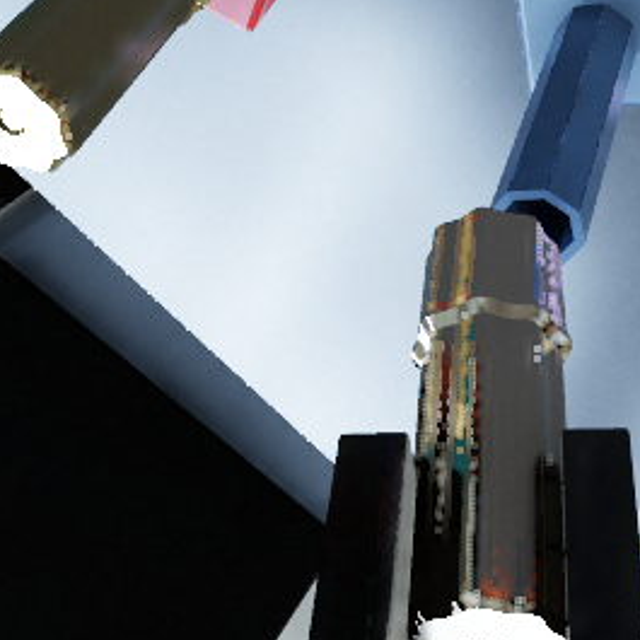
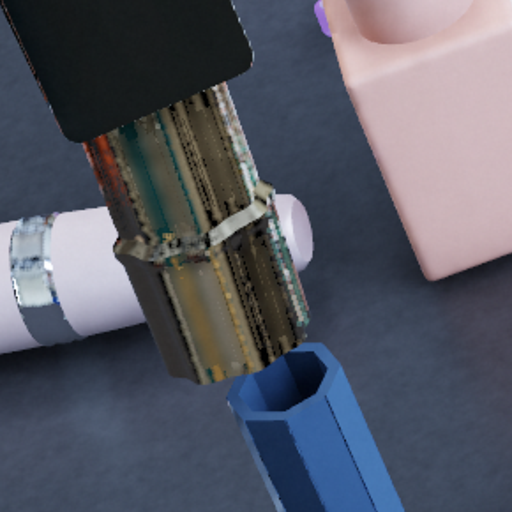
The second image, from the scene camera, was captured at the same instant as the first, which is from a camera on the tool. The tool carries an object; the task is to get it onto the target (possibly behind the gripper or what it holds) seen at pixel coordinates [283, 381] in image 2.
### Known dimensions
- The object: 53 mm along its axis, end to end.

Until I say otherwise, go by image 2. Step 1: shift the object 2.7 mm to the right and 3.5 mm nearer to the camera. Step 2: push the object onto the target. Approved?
Not yet. That move goes the wrong way. Swing the object's back end 4 degrees to the left and 12 degrees nearer to the camera, pivoting on its leading end. Shift the object 2.7 mm to the right and 3.5 mm further from the camera. Then push it straight on.
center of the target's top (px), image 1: (535, 229)
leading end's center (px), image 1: (492, 257)
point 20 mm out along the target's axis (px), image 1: (502, 332)
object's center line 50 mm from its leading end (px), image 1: (488, 616)
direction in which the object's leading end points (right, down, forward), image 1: [0.01, -0.76, 0.65]
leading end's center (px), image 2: (239, 344)
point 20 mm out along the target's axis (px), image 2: (222, 247)
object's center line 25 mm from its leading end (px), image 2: (165, 144)
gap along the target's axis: 9.7 mm
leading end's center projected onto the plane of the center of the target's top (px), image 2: (269, 409)
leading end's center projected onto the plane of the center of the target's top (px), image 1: (508, 210)
